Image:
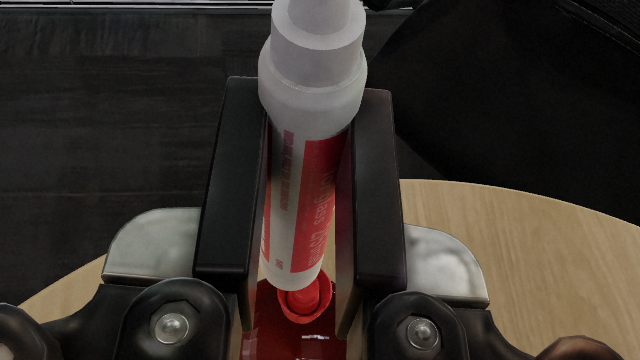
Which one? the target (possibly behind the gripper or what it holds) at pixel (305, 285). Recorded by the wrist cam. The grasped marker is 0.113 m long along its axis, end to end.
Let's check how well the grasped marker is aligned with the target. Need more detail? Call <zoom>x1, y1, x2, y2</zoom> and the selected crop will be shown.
<zoom>250, 210, 360, 320</zoom>
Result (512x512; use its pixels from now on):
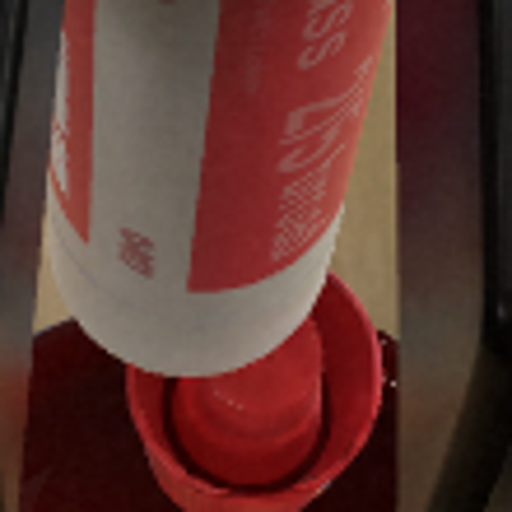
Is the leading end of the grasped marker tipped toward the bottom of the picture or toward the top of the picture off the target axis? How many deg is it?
3 deg down
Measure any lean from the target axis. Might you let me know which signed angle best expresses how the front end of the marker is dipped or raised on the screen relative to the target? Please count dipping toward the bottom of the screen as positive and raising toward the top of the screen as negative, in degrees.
+3°
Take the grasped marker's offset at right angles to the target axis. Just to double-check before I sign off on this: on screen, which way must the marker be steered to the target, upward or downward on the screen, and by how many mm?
Downward, 3.1 mm
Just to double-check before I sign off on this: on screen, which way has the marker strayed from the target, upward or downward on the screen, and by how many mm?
Upward, 3.1 mm
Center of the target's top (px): (259, 353)
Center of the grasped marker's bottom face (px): (189, 244)
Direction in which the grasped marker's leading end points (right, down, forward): [-0.09, 0.47, 0.88]
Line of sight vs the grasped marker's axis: 19 deg
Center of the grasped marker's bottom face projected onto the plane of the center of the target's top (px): (183, 308)
